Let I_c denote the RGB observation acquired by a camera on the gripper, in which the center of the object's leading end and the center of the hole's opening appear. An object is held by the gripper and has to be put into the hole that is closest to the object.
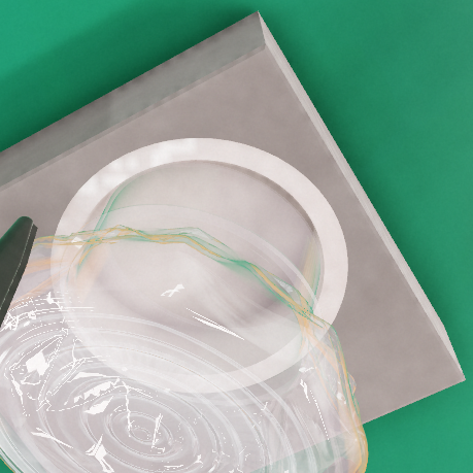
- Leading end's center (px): x=208, y=251
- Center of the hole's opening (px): x=197, y=272
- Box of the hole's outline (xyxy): [73, 159, 324, 375]
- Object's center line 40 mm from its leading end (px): x=144, y=427
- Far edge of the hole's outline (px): x=203, y=375
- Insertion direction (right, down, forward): [0.06, -0.37, 0.93]
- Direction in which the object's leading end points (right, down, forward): [0.32, -0.56, 0.77]
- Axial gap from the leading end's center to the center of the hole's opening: 9.5 mm
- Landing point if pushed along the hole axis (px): x=206, y=225
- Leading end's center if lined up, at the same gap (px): x=198, y=299
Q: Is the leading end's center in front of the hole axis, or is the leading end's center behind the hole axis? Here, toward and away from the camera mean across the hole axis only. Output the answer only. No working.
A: In front
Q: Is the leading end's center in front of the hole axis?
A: Yes
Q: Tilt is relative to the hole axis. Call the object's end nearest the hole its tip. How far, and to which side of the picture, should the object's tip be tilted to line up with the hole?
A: 16° to the left
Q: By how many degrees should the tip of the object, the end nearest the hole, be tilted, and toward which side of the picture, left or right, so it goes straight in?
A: 16° to the left
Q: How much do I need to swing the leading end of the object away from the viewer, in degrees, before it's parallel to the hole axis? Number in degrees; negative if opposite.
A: 12
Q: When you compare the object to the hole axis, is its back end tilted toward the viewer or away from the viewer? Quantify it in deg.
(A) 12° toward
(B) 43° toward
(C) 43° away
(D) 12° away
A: D
